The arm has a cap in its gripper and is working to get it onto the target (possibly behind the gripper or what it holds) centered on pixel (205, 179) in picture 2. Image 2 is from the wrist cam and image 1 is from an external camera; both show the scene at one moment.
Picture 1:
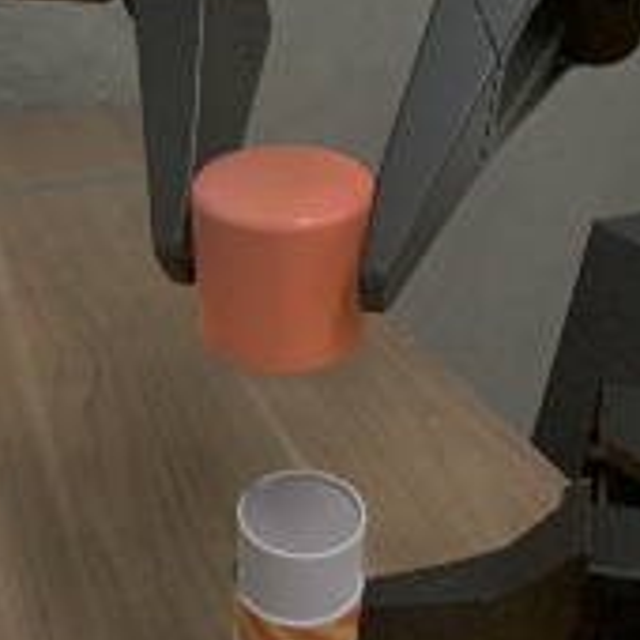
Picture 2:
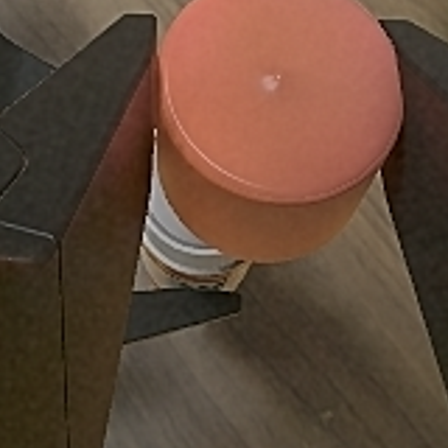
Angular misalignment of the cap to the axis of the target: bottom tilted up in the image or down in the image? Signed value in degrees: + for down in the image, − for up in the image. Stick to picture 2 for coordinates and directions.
5.7
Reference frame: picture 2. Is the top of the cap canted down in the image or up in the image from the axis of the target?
up
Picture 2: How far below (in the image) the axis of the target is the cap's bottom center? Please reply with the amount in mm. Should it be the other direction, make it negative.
4
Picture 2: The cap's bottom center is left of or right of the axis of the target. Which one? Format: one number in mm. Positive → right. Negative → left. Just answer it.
6
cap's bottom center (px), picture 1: [282, 323]
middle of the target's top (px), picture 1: [301, 510]
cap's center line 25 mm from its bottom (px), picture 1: [282, 178]
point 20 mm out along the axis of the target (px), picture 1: [306, 426]
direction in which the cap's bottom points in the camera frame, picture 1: [0.02, 0.72, 0.69]
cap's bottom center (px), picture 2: [260, 153]
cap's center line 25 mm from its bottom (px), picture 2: [280, 75]
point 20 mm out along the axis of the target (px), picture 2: [210, 150]
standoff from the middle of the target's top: 37 mm
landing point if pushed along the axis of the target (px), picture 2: [241, 206]
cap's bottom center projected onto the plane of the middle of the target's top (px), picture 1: [277, 490]
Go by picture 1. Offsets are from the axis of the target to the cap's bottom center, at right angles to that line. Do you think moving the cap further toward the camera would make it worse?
No
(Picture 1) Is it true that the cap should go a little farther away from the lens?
No
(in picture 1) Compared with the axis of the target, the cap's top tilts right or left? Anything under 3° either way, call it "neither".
neither
